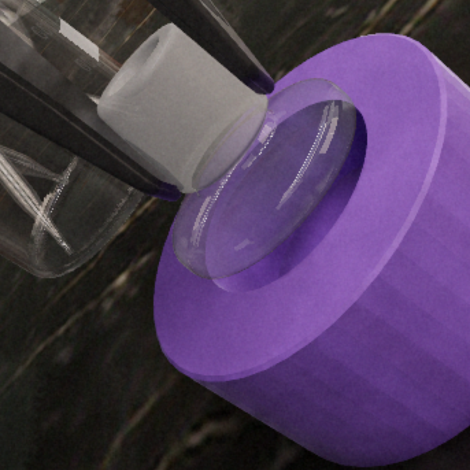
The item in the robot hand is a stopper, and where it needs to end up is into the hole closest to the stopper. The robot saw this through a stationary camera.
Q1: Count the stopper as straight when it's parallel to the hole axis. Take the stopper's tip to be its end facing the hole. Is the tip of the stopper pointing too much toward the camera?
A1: Yes
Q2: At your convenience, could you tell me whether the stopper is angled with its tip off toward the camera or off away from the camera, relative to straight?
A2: Toward
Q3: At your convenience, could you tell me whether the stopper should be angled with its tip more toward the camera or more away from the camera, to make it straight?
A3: Away
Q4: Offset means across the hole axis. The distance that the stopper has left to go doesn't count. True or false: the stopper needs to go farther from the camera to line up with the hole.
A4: True
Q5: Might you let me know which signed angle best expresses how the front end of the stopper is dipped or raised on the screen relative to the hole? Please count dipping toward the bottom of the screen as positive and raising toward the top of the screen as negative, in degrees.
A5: +3.6°
